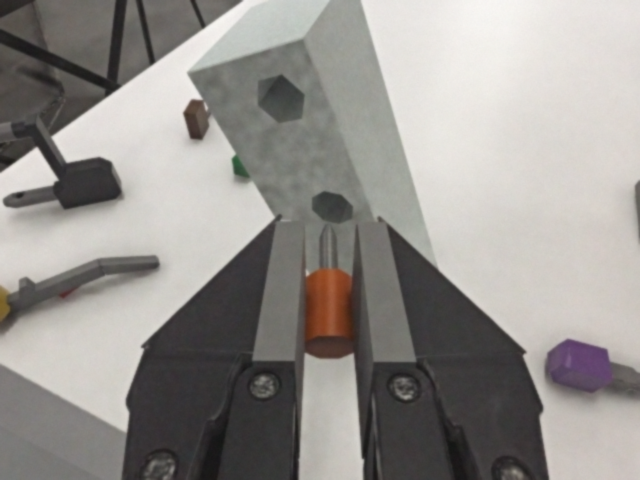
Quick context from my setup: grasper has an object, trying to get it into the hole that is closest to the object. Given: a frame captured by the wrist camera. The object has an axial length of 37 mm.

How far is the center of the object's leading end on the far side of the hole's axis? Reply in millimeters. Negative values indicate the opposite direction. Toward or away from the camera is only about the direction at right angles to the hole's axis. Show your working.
Leading end at [328, 225], hole at [332, 208]
Gap along the axis ≈ 13.2 mm
Pushed straight in, it lands at [340, 194]
Its miss has a component of 16.1 px closer to the camera
Scale that way ≈ 2.24 px/mm
Offset = 16.1 / 2.24 = 7.2 mm
Final answer: -7.2
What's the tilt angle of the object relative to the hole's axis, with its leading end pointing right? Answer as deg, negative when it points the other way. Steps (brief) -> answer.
Leading end at [328, 225]
30 mm back along its center line: [329, 320]
If it were straight, that would be at [292, 315]
The difference has a component of 35.7 px right
At about 4.22 px/mm, that's 35.7 / 4.22 = 8.5 mm
Its back end leans asin(8.5 / 30) = 16° that way, so its leading end points left
Final answer: -16
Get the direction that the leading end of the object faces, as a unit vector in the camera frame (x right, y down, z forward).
[0.00, -0.77, 0.64]
